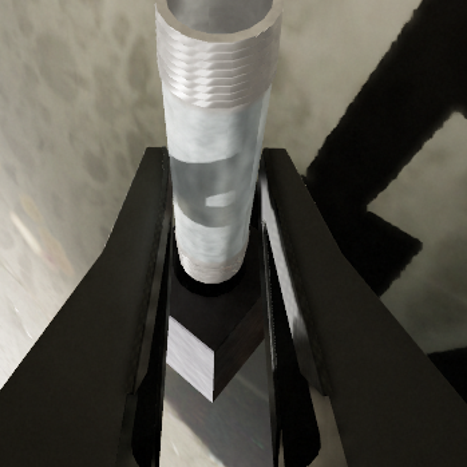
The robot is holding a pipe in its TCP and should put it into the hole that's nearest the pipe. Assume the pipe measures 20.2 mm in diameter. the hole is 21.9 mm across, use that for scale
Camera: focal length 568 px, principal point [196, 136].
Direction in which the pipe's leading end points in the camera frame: [0.01, 0.55, 0.84]
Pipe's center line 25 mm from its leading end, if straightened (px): [212, 205]
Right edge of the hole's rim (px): [247, 262]
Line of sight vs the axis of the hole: 27°
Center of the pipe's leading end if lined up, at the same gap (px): [209, 257]
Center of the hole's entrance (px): [209, 261]
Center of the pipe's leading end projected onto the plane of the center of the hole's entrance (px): [211, 256]
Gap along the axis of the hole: 2.8 mm
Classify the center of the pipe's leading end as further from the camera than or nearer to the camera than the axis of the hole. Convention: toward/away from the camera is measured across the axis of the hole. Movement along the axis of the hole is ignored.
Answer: Further
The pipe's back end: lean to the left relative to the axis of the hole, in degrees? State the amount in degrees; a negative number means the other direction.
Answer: 0
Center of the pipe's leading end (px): [211, 252]
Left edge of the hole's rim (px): [172, 260]
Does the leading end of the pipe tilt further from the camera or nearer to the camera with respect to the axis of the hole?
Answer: Further
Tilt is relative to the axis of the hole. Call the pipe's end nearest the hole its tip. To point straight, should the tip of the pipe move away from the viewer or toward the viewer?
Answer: toward
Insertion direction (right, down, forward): [0.01, 0.64, 0.77]
